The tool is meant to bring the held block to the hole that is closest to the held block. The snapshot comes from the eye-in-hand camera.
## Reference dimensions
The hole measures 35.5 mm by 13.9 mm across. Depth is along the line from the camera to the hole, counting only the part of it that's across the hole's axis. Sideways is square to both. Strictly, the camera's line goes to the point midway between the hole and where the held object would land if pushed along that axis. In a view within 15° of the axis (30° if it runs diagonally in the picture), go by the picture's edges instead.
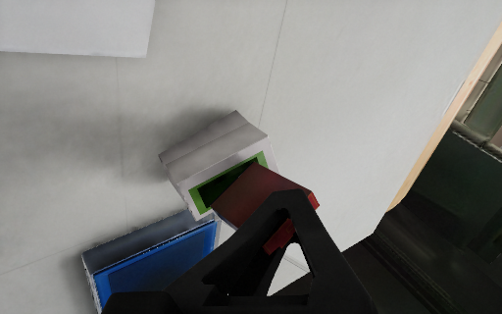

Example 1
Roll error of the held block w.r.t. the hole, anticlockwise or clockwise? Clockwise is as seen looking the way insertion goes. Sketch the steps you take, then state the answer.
Across its leading end, its midline runs from (213, 211) to (257, 167)
Matched to the hole, that would run from (210, 206) to (259, 171)
So it's rolled about 12° anticlockwise
Answer: Anticlockwise
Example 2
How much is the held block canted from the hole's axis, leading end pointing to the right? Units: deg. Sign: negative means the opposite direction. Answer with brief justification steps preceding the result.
Leading end at (235, 188)
30 mm back along its center line: (273, 212)
If it were straight, that would be at (262, 218)
The difference has a component of 11.7 px to the right
At about 2.25 px/mm, that's 11.7 / 2.25 = 5.2 mm
Its rear end leans asin(5.2 / 30) = 10° that way, so its leading end points to the left
Answer: -10
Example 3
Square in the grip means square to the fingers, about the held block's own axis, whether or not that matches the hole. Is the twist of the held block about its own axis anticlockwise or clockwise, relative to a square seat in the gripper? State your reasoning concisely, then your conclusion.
Across its leading end, its midline runs from (213, 211) to (257, 167)
Square in the fingers, that would run from (211, 207) to (259, 171)
So it's rolled about 11° anticlockwise
Answer: Anticlockwise
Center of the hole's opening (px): (231, 182)
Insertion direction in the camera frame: [-0.43, -0.37, 0.82]
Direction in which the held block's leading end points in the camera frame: [-0.59, -0.29, 0.75]
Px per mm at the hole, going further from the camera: 1.6
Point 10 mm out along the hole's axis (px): (239, 191)
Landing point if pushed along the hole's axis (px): (230, 182)
